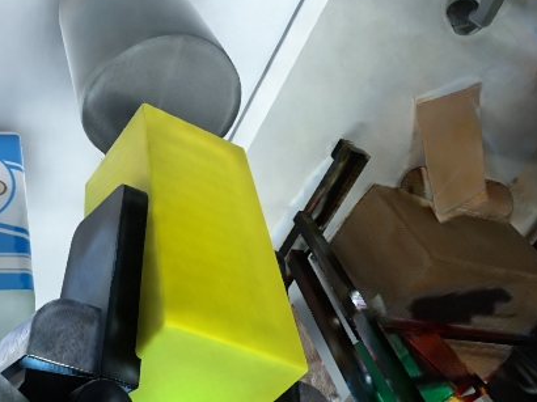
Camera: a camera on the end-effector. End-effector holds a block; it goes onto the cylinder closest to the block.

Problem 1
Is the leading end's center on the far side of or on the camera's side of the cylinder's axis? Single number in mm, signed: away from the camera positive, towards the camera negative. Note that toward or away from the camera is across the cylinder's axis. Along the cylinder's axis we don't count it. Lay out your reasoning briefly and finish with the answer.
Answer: Leading end at (164, 166), cylinder at (163, 107)
Gap along the axis ≈ 16.4 mm
Pushed straight on, it lands at (149, 128)
Its miss has a component of 14.8 px away from the camera
Scale that way ≈ 3.0 px/mm
Offset = 14.8 / 3.0 = 4.9 mm
Final answer: +4.9

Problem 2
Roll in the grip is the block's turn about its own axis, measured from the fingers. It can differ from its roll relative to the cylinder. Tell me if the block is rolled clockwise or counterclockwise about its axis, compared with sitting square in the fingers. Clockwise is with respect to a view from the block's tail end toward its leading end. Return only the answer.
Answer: Counterclockwise

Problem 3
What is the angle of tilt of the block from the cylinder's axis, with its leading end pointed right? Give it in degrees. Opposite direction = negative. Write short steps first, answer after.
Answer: Leading end at (164, 166)
50 mm back along its center line: (186, 340)
If it were straight, that would be at (226, 330)
The difference has a component of 41.2 px left
At about 5.39 px/mm, that's 41.2 / 5.39 = 7.6 mm
Its tail end leans asin(7.6 / 50) = 9° that way, so its leading end points right
Final answer: +9

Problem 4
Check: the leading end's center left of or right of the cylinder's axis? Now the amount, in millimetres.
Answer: Left, 5.6 mm
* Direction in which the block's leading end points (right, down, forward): [-0.09, -0.55, 0.83]
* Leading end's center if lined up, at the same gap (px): (179, 143)
